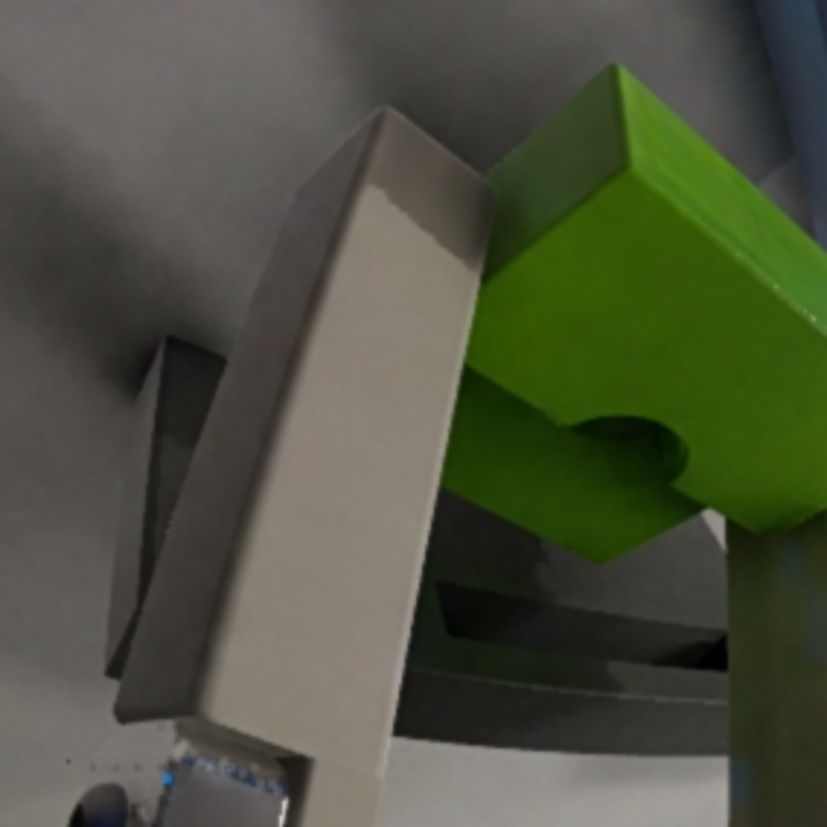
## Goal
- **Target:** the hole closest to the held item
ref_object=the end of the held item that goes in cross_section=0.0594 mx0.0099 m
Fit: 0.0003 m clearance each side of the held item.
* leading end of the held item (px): (460, 469)
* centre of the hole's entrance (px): (609, 636)
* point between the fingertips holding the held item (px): (630, 342)
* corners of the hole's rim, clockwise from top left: (432, 578), (728, 630), (754, 673), (448, 635)
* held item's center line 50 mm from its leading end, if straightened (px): (652, 190)
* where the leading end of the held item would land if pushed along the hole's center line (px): (426, 516)

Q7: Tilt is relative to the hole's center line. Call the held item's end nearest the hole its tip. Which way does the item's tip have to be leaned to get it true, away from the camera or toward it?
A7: Toward

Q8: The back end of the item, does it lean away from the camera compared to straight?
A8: No

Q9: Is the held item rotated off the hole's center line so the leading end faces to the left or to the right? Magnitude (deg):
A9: left, 18°

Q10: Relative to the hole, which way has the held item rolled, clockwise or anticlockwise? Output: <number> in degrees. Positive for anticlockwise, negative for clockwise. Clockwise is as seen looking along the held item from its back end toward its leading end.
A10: -6

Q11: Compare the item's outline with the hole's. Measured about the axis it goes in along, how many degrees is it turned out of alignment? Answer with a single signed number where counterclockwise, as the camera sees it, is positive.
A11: -6 degrees
